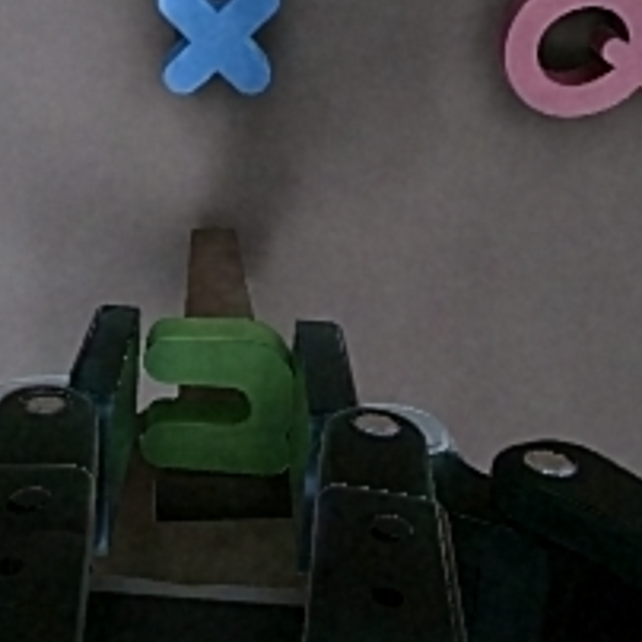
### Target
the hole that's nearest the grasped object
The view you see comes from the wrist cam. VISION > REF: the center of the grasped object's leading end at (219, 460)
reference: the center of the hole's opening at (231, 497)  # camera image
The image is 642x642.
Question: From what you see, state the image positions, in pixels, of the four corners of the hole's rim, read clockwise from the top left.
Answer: (153, 478), (305, 473), (312, 517), (152, 522)
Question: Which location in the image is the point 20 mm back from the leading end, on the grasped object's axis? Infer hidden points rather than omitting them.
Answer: (220, 347)
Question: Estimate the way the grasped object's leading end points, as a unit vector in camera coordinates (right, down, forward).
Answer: [0.00, 0.97, 0.23]
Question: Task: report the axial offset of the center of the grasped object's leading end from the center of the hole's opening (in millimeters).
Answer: 4.8 mm
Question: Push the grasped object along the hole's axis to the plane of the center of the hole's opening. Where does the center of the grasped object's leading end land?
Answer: (219, 482)
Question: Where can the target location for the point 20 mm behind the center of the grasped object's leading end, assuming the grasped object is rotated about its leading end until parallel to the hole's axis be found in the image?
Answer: (217, 363)
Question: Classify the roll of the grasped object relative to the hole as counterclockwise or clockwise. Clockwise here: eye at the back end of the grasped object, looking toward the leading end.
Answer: Clockwise
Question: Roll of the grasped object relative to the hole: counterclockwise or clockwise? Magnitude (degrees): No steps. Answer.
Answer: Clockwise, 3°
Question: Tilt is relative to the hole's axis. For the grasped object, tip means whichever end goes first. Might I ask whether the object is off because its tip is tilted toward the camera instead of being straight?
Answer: Yes
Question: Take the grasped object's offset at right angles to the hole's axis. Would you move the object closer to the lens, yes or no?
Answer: Yes
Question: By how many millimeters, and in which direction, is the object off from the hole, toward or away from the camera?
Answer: 3.2 mm away from the camera
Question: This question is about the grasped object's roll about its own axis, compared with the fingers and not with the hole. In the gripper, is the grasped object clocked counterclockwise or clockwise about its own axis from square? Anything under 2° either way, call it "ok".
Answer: ok
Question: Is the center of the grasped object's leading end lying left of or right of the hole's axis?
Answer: Left
